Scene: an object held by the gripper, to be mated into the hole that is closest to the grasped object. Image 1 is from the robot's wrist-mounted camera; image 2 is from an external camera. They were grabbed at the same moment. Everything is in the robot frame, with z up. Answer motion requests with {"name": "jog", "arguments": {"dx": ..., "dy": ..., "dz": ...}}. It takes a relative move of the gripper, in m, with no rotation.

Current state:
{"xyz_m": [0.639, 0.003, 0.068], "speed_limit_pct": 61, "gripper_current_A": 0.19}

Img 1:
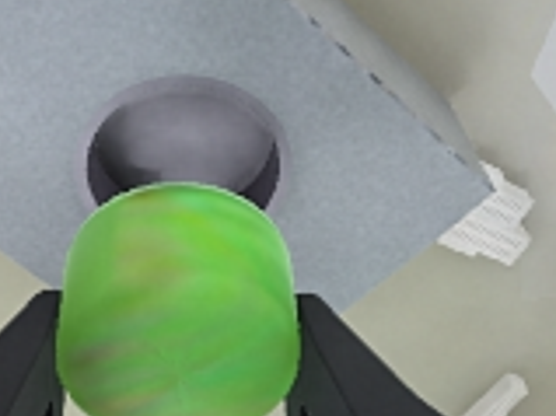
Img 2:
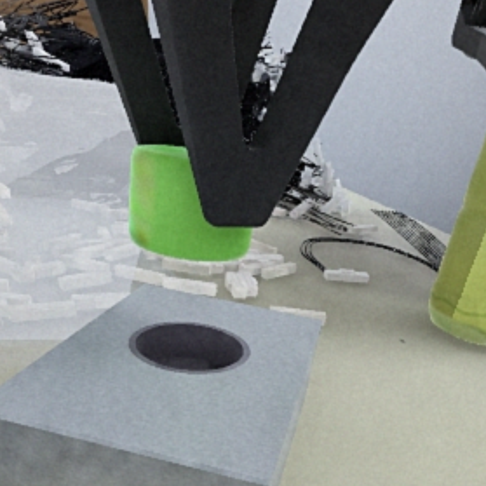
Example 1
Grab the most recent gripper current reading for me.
0.19 A
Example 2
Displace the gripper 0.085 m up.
{"name": "jog", "arguments": {"dx": 0.000, "dy": 0.000, "dz": 0.085}}
